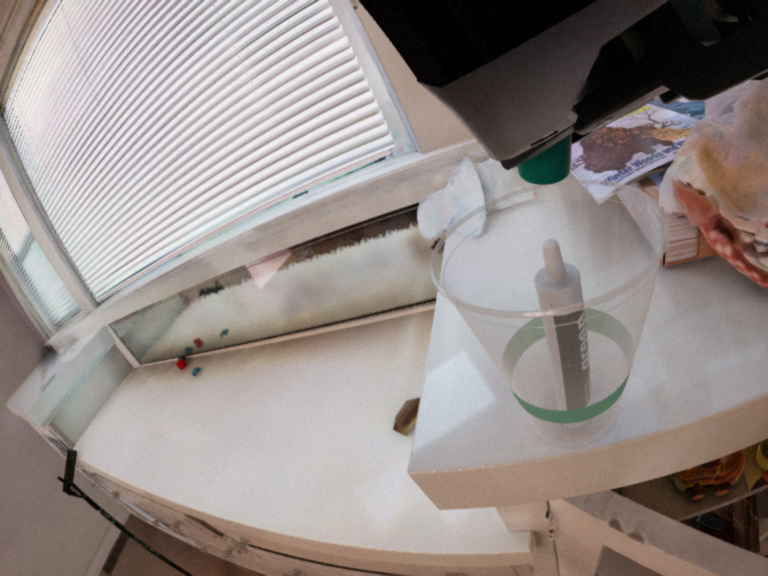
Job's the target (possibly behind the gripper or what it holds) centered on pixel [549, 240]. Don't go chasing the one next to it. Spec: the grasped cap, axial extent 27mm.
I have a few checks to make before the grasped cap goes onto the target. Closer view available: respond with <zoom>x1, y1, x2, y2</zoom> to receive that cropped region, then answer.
<zoom>460, 110, 620, 270</zoom>
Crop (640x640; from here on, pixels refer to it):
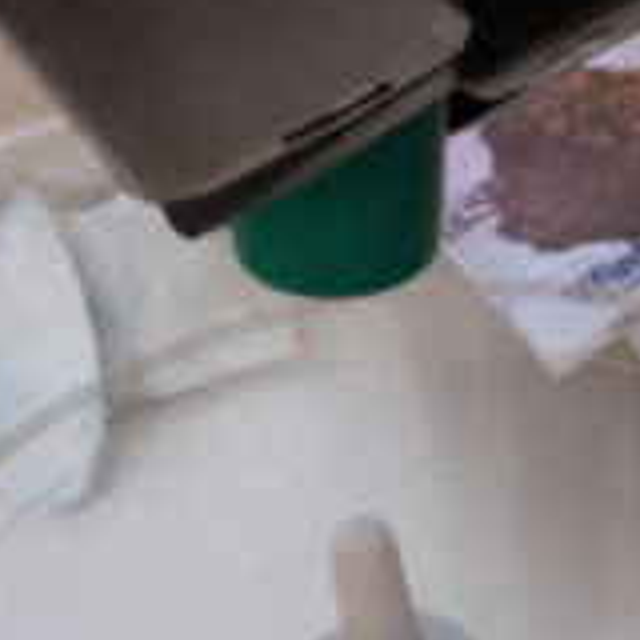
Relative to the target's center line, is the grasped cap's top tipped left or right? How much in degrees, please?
11° right
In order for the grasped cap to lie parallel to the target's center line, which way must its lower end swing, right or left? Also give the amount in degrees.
11° right
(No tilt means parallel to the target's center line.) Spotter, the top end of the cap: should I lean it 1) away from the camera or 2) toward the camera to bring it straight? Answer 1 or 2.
1
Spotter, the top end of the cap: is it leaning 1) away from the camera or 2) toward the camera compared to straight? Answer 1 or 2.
2
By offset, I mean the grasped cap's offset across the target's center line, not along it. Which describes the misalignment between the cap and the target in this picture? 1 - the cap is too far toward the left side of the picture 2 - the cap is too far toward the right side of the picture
2
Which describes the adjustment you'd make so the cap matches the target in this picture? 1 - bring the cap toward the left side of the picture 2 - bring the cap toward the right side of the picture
1
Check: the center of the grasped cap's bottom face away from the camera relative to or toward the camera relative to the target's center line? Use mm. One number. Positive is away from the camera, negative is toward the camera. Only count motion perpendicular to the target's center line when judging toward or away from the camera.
-3
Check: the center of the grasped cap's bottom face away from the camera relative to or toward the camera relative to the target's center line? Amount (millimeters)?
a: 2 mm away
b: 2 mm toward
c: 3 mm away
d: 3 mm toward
d
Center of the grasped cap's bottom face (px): (338, 241)
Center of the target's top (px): (356, 520)
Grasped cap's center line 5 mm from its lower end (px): (336, 184)
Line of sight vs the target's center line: 60°
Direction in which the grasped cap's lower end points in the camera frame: [0.28, 0.67, 0.68]
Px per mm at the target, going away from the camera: 5.7
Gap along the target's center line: 26 mm
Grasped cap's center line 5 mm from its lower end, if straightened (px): (322, 181)
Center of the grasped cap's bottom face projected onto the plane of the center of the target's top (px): (406, 530)
